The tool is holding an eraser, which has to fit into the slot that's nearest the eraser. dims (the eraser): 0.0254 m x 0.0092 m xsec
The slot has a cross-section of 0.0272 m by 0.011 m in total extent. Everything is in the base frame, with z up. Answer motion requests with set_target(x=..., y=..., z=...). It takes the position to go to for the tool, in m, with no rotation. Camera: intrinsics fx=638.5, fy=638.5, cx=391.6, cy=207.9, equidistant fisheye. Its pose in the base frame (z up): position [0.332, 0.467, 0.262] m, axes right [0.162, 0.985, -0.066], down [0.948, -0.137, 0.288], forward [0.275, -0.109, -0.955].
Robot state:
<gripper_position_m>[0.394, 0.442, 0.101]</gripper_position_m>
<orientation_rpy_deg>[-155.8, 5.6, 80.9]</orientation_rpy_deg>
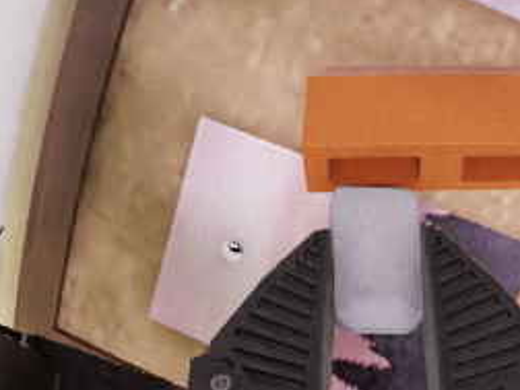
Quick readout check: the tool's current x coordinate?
0.394 m
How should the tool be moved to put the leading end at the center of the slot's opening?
set_target(x=0.387, y=0.444, z=0.101)
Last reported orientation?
[-155.8, 5.6, 80.9]
